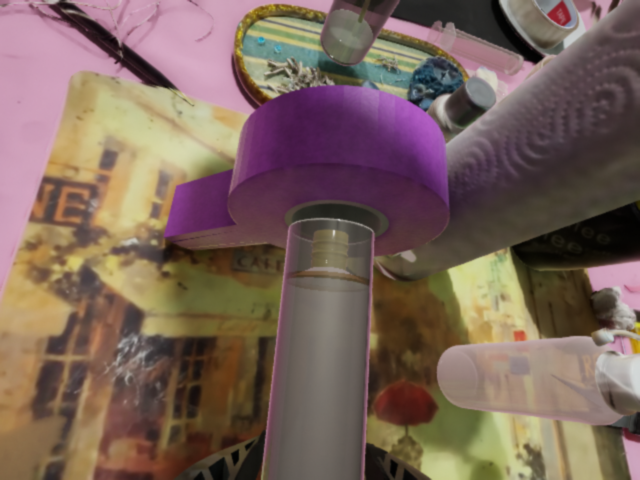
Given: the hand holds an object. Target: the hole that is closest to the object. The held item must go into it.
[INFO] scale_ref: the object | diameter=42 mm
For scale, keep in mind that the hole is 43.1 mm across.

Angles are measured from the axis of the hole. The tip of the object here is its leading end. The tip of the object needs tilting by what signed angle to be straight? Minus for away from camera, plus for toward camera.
-5.0°

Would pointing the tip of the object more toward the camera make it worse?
Yes

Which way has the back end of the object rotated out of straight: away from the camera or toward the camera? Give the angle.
Away from the camera, 5.0°

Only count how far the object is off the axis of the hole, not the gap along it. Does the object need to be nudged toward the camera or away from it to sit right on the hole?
Toward it

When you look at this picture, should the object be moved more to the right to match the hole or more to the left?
right
